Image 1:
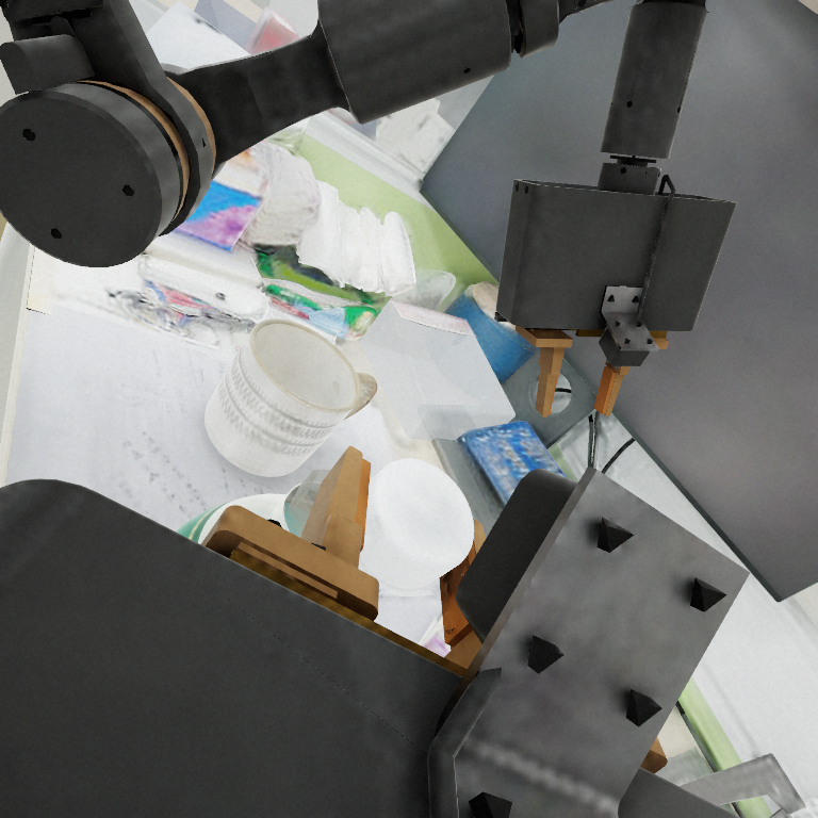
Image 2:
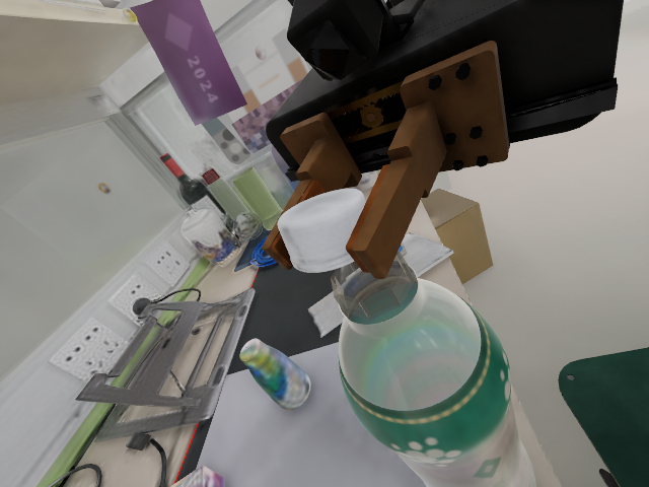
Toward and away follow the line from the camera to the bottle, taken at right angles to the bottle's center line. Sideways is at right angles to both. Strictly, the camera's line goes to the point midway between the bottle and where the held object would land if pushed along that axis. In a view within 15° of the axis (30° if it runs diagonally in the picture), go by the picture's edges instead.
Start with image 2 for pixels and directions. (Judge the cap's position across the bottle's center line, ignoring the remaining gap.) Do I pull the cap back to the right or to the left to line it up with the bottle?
right
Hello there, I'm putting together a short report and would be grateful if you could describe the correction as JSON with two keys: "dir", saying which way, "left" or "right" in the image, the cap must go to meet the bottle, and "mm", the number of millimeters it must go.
{"dir": "right", "mm": 5.1}
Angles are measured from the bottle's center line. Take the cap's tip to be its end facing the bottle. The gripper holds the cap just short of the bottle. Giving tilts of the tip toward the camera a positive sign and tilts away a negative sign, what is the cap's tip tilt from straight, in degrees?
+6°
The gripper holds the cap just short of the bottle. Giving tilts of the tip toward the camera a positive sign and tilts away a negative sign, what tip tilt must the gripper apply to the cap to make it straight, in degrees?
-6°
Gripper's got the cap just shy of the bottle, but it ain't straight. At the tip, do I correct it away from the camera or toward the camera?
Away
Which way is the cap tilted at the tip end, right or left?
Left
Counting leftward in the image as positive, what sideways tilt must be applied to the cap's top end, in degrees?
10°
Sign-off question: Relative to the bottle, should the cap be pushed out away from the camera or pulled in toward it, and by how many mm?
In toward the camera, 13.6 mm
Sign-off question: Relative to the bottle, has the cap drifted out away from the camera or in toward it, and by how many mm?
Out away from the camera, 13.6 mm
